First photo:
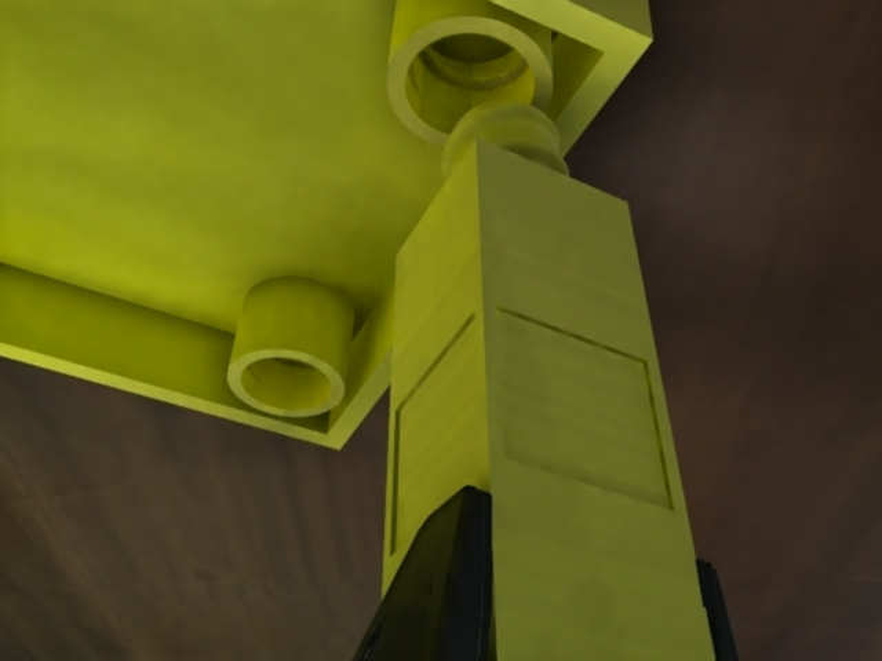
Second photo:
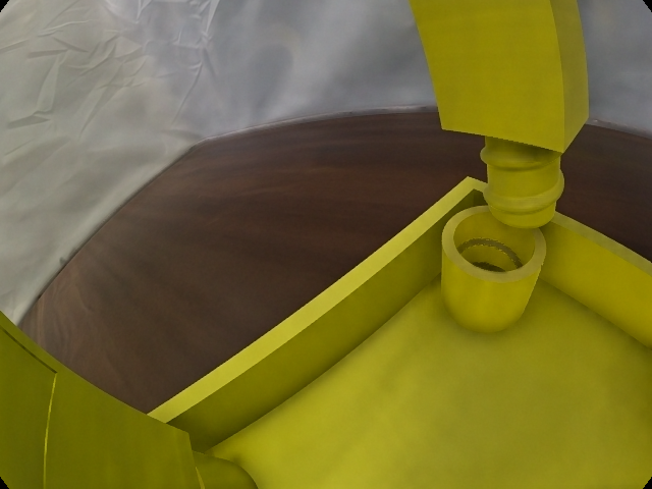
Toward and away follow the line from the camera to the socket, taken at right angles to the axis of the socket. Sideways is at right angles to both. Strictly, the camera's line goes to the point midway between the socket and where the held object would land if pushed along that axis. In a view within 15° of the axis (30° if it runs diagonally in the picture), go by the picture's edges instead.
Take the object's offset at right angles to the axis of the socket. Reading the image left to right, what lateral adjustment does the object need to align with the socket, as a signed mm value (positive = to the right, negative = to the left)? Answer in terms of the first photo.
-6.9 mm

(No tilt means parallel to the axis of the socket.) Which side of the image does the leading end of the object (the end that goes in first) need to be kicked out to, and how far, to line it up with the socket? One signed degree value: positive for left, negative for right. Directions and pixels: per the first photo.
-3°

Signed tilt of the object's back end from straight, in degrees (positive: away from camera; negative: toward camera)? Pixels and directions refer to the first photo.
-4°

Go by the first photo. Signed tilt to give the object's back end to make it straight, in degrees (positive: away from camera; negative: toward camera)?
+4°

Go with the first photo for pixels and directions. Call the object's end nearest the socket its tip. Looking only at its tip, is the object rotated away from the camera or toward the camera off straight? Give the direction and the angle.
Away from the camera, 4°

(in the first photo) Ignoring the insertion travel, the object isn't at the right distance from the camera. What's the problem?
It's too far from the camera.

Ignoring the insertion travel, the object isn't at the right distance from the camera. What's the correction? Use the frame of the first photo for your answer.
Bring it closer to the camera.
